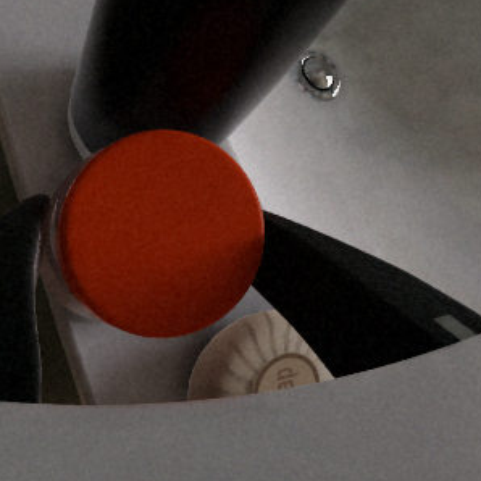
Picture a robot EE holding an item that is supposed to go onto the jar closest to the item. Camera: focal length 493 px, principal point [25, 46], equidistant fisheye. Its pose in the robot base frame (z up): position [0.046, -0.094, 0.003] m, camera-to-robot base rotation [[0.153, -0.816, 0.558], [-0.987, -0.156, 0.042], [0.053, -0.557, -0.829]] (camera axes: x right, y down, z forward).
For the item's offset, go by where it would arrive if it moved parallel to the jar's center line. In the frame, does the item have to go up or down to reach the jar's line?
It has to go up in the frame.

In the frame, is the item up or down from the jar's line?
It's down from the line in the frame.

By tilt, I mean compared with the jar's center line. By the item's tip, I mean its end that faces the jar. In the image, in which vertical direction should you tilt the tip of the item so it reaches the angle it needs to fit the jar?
Down

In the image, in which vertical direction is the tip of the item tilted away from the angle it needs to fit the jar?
Up

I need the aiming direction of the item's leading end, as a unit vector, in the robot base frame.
[0.12, -0.02, -0.99]

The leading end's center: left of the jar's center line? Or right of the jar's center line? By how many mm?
right, 2.0 mm

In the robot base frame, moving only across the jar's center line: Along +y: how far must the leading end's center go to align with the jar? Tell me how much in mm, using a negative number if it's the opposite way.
2.9

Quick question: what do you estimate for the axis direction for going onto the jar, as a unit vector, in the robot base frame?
[0.00, 0.00, -1.00]

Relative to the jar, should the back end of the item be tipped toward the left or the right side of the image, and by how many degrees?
Toward the right side, 2 degrees

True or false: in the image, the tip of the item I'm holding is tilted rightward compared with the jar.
True

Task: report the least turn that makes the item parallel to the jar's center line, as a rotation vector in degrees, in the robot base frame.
[1, 7, 0]
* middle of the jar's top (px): [140, 220]
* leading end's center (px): [152, 237]
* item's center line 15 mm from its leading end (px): [166, 232]
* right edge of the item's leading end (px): [239, 230]
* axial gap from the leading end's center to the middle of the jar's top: 3.7 mm
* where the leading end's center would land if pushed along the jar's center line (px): [148, 240]
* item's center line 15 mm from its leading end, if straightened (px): [168, 225]
